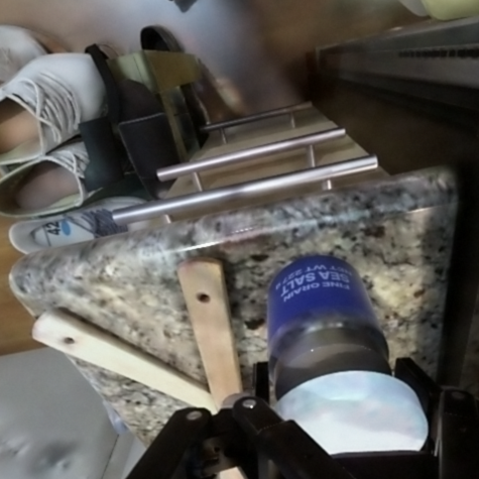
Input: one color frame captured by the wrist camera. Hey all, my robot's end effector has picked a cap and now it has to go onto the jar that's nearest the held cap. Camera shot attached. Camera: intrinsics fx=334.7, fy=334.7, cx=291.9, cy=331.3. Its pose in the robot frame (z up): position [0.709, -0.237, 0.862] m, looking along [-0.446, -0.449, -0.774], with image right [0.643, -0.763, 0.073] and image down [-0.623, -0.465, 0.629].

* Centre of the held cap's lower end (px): x=342, y=423
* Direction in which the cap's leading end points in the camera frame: [-0.07, -0.64, 0.76]
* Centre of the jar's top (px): x=334, y=389
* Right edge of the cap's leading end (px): x=419, y=408
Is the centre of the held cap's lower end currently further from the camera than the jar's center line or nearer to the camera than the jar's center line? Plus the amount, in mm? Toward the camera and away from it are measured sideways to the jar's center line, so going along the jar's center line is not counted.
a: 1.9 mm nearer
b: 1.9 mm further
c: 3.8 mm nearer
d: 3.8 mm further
c
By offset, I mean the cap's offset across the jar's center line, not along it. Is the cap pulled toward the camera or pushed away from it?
pulled
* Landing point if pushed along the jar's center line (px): x=333, y=383
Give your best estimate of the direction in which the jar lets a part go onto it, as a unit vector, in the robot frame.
[0.00, 0.00, -1.00]
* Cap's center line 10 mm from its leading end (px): x=347, y=444
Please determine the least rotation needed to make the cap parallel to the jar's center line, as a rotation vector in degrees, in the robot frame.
[0, 1, 0]
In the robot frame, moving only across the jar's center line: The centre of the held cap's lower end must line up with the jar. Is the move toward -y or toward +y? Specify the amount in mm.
2.8 mm -y
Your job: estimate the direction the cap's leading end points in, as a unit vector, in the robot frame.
[0.02, 0.01, -1.00]
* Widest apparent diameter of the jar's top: 120 px
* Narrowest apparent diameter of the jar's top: 79 px
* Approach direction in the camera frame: [-0.07, -0.63, 0.77]
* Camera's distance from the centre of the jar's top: 16.8 cm
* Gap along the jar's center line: 22.7 mm
